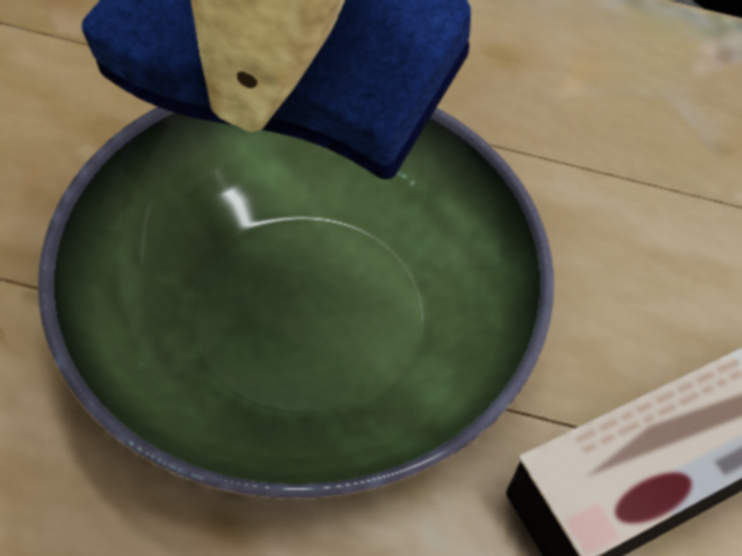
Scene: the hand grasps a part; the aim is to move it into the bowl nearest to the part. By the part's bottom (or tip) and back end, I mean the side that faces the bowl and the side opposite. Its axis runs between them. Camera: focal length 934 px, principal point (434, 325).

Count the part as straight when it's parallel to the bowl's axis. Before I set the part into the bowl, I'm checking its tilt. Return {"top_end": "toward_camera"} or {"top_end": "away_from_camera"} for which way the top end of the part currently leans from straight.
{"top_end": "toward_camera"}
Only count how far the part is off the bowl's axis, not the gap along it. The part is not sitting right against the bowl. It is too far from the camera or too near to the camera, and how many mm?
Too far from the camera, by 24.4 mm.
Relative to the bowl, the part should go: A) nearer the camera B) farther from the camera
A
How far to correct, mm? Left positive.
-4.6 mm
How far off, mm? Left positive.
4.6 mm
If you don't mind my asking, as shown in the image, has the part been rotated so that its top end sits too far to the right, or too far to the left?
Its top end sits 6° too far to the left.
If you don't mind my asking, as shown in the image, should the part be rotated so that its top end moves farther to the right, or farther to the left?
Its top end should move 6° farther to the right.
